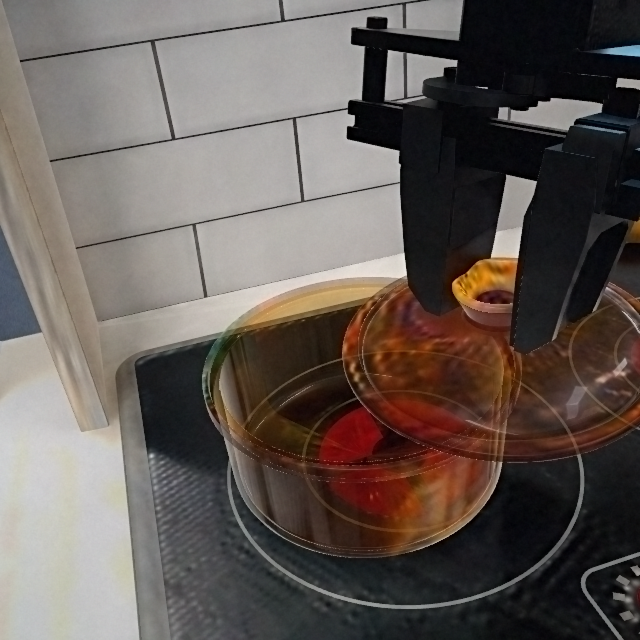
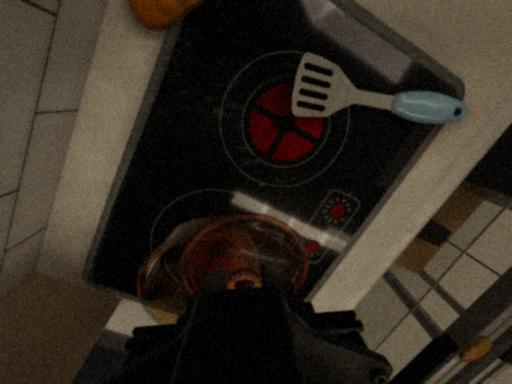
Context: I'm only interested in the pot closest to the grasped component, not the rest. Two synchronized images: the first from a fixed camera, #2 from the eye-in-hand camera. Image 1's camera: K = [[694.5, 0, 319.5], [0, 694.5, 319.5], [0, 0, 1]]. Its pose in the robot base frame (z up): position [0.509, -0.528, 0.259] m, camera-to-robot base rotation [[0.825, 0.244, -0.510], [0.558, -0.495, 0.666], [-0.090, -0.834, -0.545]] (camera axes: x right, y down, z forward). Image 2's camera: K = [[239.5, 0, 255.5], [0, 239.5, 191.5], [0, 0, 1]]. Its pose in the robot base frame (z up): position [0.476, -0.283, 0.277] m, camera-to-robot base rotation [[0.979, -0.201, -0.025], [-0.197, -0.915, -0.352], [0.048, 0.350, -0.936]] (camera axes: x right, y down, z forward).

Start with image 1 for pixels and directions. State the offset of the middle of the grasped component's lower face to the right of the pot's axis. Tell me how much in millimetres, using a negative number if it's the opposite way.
+37.7
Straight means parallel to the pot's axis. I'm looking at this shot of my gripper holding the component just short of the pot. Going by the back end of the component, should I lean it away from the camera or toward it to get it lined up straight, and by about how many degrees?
Away from the camera, 3°
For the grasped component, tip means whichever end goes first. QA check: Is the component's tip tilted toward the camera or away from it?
The tip is tilted 3° away from the camera.
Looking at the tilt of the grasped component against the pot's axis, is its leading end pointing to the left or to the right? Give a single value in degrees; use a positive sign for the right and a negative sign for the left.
+2
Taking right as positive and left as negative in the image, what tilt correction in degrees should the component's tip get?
-2°
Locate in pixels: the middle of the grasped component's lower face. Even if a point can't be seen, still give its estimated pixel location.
(498, 345)
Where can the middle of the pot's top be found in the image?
(359, 360)
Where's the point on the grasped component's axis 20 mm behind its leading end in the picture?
(500, 283)
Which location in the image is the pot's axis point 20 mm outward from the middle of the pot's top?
(354, 299)
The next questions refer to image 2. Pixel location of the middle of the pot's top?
(202, 290)
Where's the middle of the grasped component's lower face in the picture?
(245, 267)
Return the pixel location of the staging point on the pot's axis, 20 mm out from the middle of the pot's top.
(197, 314)
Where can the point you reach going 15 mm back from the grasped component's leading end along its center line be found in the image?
(245, 285)
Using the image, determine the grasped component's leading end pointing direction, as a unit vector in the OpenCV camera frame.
[-0.06, -0.40, 0.91]
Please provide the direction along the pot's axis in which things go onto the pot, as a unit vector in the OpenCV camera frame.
[-0.05, -0.35, 0.94]
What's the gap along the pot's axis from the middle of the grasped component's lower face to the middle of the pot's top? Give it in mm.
5.5 mm
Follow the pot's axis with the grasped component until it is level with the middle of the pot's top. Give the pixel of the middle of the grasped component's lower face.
(245, 262)
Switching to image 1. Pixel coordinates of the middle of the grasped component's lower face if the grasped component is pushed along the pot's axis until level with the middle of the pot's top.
(497, 362)
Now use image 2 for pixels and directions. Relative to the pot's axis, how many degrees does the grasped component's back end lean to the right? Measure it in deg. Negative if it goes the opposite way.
+1
